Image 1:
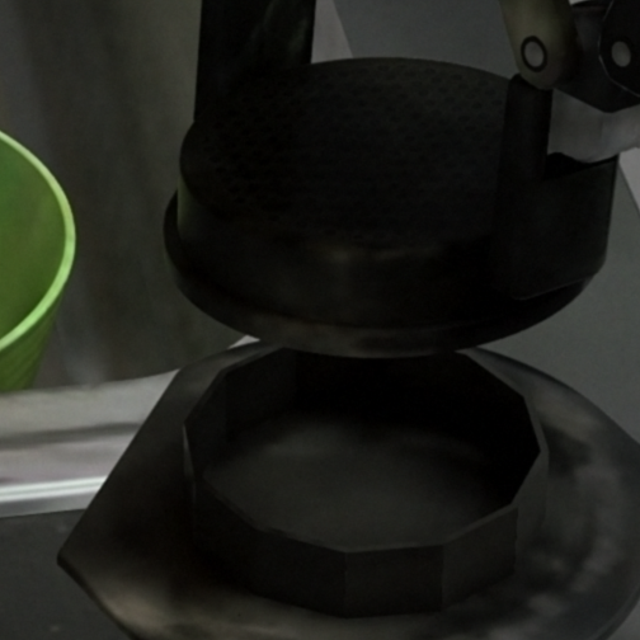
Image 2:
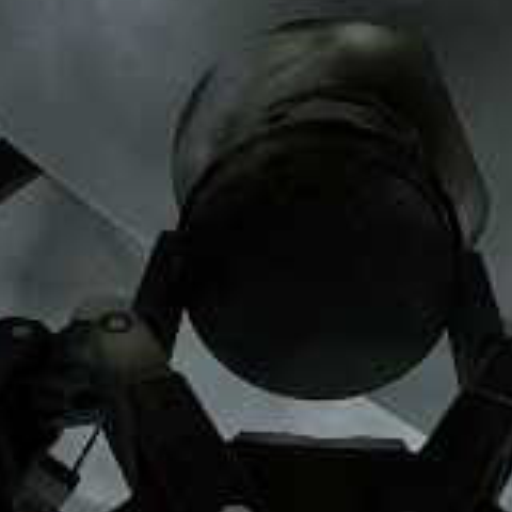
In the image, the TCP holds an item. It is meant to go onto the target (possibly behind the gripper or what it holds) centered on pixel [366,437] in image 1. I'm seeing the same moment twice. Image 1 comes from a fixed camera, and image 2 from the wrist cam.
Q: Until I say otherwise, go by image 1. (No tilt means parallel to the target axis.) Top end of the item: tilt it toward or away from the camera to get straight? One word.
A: toward
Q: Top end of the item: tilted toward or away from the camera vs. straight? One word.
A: away
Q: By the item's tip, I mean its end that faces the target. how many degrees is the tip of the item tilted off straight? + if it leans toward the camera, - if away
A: +4°
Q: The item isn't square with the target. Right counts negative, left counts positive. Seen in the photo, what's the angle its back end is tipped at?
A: 2°
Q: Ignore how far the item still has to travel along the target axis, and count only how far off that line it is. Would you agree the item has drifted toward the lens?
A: No
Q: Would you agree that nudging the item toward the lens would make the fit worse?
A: No
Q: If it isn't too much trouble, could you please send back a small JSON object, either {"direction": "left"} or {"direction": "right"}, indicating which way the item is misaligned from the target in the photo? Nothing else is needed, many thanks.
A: {"direction": "right"}
